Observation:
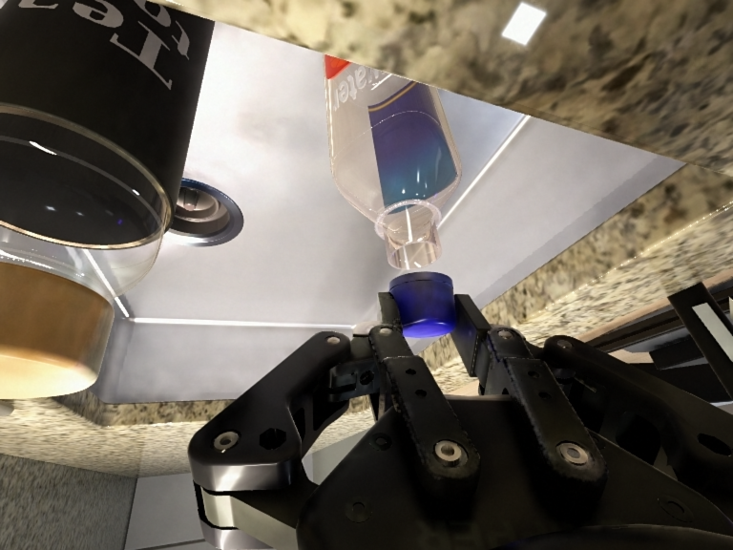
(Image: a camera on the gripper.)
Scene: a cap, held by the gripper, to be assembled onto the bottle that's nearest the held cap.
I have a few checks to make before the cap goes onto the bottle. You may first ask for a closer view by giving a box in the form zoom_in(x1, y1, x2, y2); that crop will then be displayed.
zoom_in(340, 210, 490, 360)
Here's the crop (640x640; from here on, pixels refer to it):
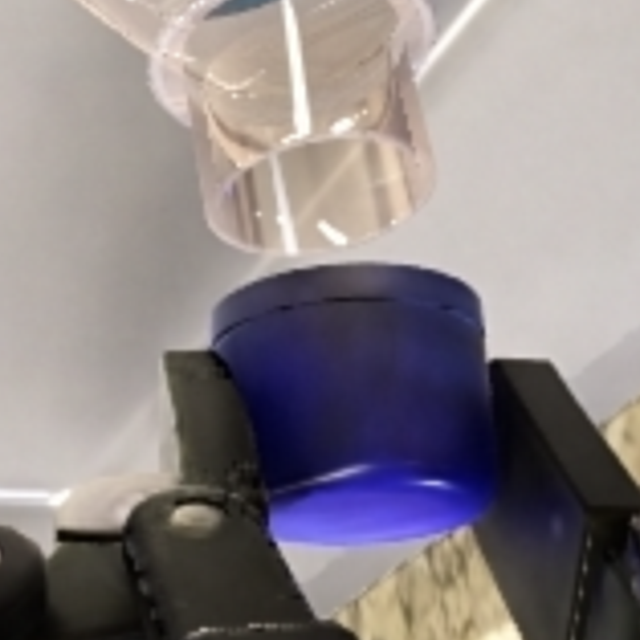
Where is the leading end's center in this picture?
[343, 315]
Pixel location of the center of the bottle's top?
[321, 196]
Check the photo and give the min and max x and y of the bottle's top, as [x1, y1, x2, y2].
[205, 127, 435, 256]
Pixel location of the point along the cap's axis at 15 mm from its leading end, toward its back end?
[352, 443]
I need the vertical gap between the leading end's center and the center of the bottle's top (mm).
8.2
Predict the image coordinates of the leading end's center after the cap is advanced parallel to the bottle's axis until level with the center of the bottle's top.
[330, 253]
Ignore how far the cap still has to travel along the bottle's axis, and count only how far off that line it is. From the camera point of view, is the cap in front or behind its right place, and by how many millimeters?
Behind, 12.9 mm
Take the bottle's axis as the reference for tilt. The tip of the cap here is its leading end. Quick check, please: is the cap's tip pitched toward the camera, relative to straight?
Yes
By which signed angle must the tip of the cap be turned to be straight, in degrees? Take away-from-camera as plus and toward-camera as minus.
+5°
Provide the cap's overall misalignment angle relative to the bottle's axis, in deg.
8
